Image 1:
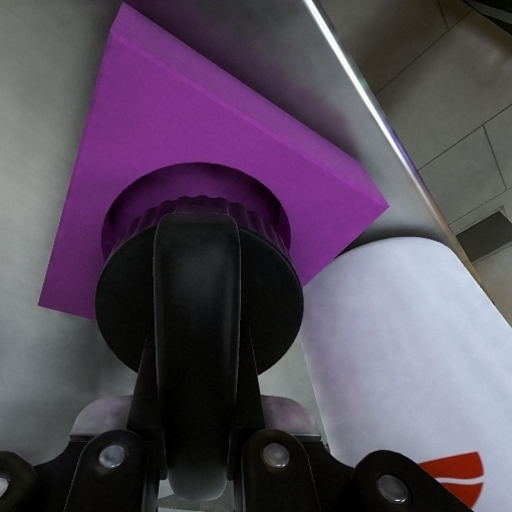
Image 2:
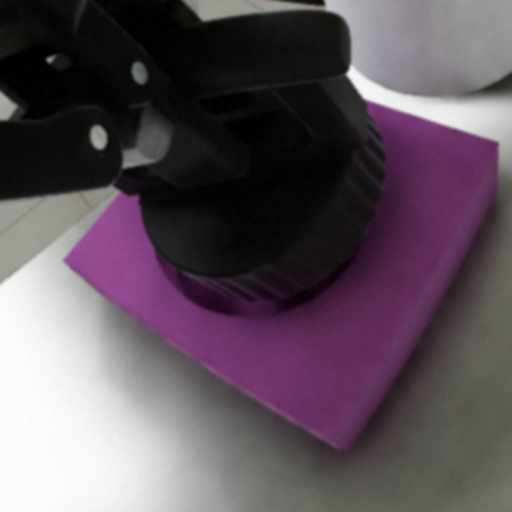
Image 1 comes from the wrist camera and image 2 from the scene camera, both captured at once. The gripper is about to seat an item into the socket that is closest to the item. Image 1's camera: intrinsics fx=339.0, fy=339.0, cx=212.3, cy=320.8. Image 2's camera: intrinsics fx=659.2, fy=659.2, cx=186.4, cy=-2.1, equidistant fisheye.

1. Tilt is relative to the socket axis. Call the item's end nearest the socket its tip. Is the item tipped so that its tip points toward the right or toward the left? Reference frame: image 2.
Its tip points toward the right.

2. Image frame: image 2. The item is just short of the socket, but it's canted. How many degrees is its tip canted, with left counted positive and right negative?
-15°

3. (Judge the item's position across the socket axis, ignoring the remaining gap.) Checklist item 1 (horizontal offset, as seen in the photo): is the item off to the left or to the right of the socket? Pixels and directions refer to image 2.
Right

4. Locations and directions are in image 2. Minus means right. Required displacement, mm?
7.5 mm

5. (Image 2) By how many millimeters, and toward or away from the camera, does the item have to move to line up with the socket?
3.2 mm away from the camera.

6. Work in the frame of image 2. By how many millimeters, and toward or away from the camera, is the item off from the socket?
3.2 mm toward the camera.

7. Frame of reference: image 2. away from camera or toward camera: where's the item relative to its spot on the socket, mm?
toward camera, 3.2 mm
